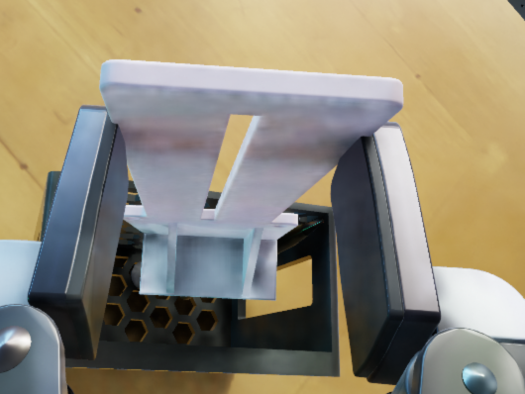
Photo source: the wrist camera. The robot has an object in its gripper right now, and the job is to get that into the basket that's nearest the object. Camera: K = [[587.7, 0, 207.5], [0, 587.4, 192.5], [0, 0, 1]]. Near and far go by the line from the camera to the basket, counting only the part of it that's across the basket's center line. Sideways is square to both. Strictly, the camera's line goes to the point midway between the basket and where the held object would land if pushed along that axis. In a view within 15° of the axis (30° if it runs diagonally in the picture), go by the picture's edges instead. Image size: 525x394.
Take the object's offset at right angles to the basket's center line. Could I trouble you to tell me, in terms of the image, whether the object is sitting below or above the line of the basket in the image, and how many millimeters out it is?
Above, 1 mm

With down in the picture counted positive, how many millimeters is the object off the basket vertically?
-1 mm

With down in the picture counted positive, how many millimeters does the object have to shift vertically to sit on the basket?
1 mm

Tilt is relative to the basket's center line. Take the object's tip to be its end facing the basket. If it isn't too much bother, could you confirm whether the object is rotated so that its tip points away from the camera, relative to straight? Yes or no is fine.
Yes

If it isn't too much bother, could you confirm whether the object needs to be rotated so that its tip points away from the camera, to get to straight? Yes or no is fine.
No
